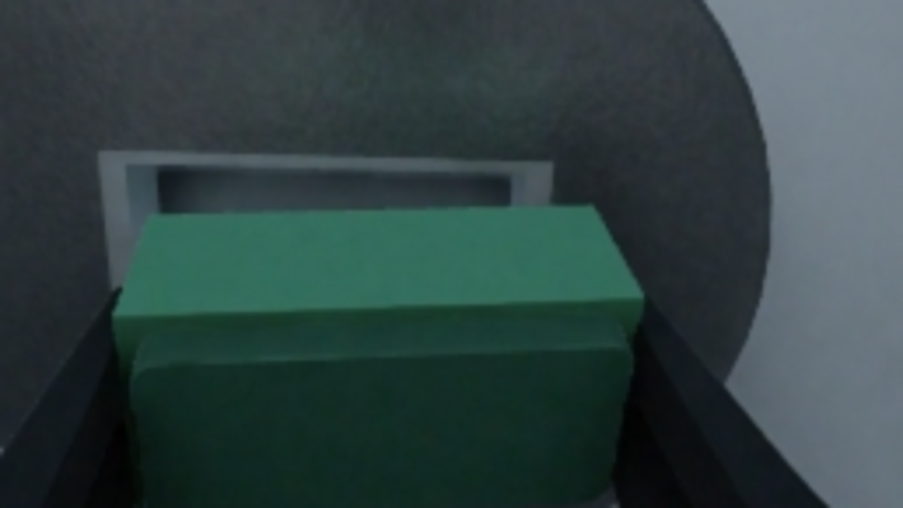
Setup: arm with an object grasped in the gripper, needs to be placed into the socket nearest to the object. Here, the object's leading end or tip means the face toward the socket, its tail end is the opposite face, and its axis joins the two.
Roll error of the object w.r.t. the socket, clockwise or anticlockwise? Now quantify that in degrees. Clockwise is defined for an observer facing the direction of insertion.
Clockwise, 1°
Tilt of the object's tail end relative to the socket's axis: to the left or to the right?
Right
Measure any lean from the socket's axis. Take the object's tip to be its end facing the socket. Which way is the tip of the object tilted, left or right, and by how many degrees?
Left, 7 degrees
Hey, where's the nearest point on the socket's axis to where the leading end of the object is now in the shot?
(312, 331)
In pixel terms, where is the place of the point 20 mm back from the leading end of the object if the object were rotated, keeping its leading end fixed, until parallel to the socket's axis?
(366, 401)
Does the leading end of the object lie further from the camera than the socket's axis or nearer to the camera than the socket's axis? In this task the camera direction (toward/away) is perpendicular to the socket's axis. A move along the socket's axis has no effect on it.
Nearer
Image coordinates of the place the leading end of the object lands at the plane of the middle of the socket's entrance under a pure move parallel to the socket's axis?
(379, 231)
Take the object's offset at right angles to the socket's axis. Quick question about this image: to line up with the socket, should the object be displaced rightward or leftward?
It should be displaced leftward.
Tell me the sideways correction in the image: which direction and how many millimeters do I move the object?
Left, 9 mm
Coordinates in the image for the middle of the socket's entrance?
(325, 261)
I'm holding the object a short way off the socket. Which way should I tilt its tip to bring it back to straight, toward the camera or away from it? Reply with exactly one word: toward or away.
away
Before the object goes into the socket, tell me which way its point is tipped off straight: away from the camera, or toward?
Toward
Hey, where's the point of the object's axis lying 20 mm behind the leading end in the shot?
(384, 412)
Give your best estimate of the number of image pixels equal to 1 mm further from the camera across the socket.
5.0
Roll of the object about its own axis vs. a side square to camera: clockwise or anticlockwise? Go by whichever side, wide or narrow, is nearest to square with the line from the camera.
Clockwise
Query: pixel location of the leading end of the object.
(374, 298)
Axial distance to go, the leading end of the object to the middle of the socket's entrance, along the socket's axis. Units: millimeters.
18 mm
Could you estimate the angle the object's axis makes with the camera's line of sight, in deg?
42°
